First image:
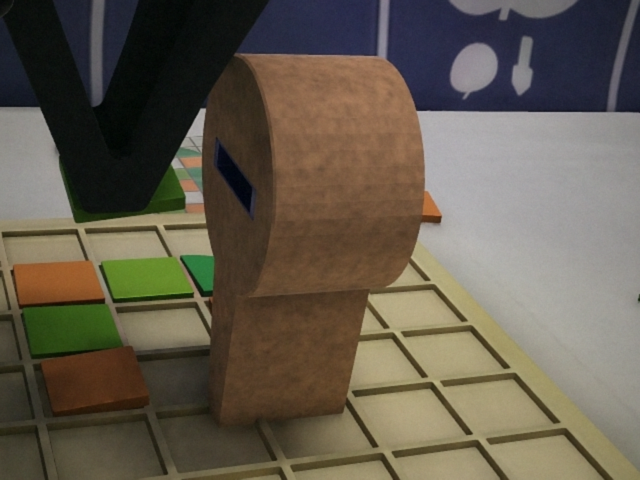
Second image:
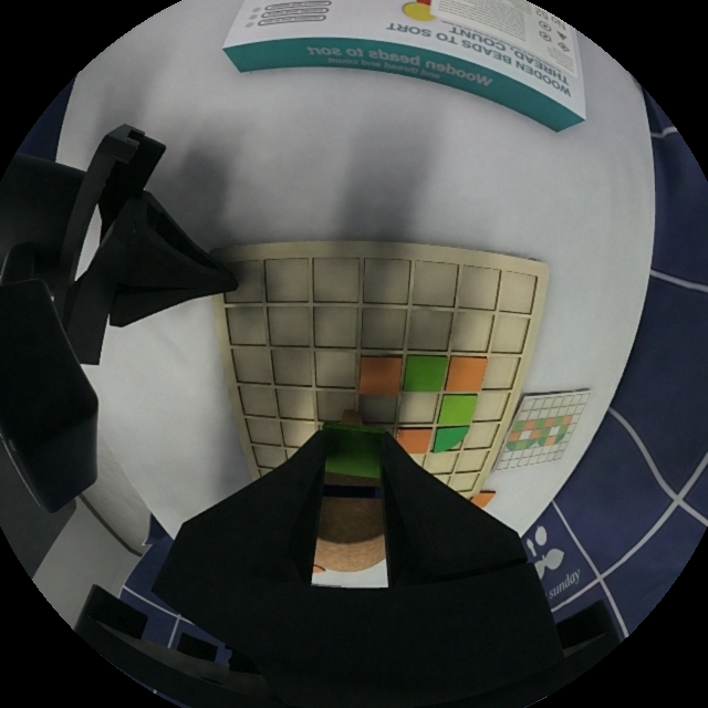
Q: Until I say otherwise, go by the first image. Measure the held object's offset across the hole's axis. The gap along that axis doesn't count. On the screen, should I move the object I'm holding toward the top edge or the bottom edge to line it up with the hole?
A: bottom

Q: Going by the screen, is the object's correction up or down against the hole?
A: The correction is down on the screen.

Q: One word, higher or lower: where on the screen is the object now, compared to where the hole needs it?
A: higher

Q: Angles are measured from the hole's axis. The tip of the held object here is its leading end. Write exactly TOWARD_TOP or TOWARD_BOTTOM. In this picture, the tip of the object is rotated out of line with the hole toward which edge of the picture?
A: TOWARD_TOP

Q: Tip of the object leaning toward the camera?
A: Yes

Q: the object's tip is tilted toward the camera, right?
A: yes

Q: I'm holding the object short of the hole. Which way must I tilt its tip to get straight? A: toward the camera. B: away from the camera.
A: B

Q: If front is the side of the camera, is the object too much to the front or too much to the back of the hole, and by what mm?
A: Too much to the back, 2.8 mm.
